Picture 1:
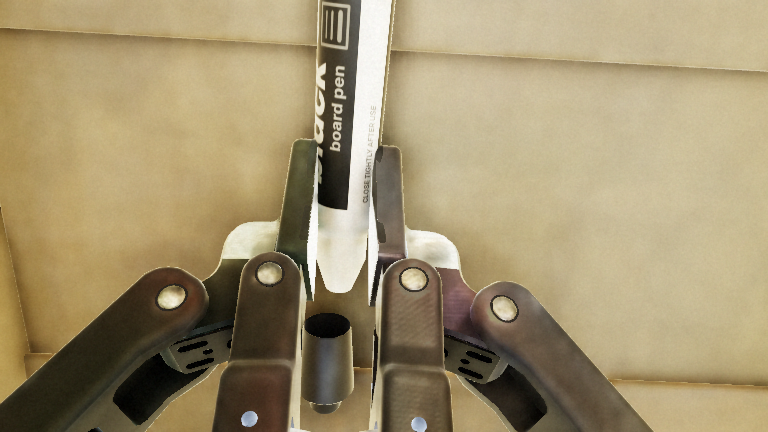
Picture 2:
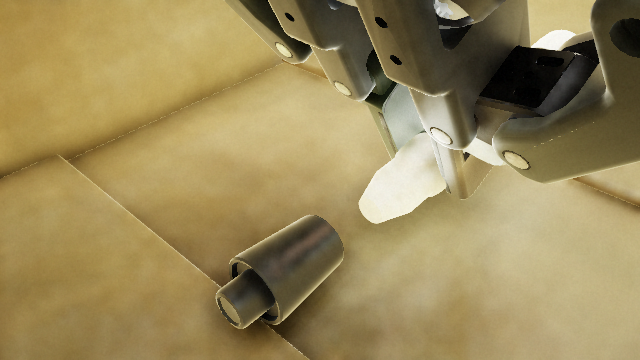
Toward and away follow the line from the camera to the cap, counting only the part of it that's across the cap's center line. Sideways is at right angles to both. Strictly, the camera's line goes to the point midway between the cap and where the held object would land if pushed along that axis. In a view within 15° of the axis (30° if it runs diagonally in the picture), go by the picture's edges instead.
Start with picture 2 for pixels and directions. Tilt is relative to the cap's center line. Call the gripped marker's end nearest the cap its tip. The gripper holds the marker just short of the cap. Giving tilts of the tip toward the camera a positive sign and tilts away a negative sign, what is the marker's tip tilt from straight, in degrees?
-4°

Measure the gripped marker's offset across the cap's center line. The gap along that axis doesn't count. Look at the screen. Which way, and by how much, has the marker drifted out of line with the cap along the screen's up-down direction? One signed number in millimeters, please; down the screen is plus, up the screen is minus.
+1.6 mm

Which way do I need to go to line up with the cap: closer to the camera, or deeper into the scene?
Deeper into the scene.

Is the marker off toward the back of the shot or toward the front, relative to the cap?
Toward the front
